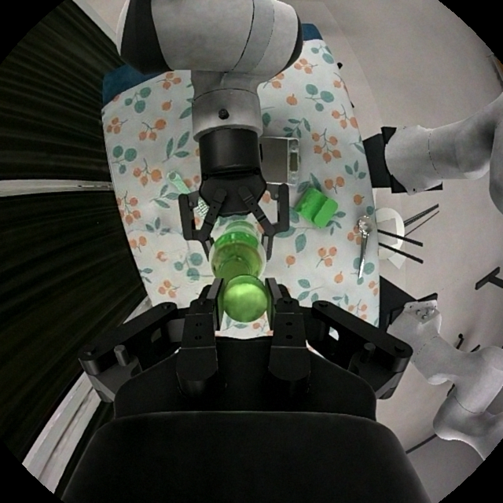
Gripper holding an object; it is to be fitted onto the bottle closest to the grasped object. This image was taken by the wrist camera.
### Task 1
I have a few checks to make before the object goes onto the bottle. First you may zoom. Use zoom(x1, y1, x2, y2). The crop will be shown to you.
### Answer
zoom(200, 230, 300, 330)
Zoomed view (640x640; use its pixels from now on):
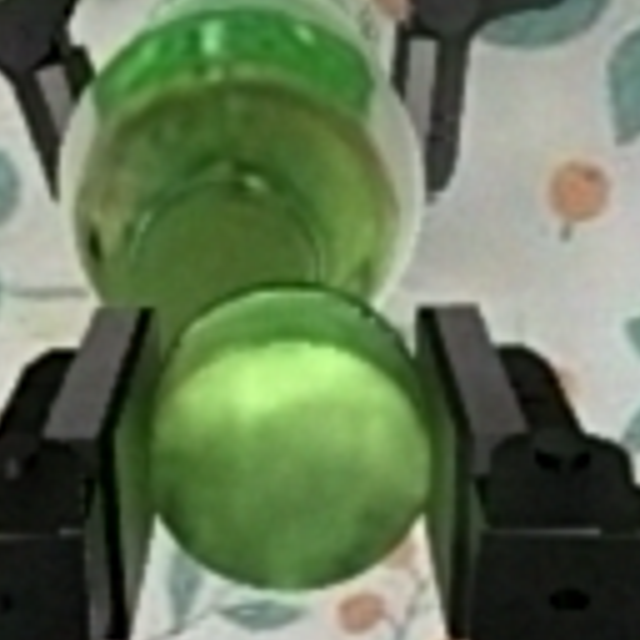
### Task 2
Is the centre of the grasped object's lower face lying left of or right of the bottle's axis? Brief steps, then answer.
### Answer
Leading end at [288, 405], bottle at [221, 314]
Gap along the axis ≈ 27.6 mm
Pushed straight on, it lands at [291, 316]
Its miss has a component of 70.1 px right
Scale that way ≈ 7.57 px/mm
Offset = 70.1 / 7.57 = 9.3 mm
Answer: right
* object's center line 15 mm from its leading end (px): [289, 467]
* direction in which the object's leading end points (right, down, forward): [-0.03, -0.24, 0.97]
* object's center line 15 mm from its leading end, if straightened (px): [286, 467]
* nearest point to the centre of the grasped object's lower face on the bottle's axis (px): [206, 403]
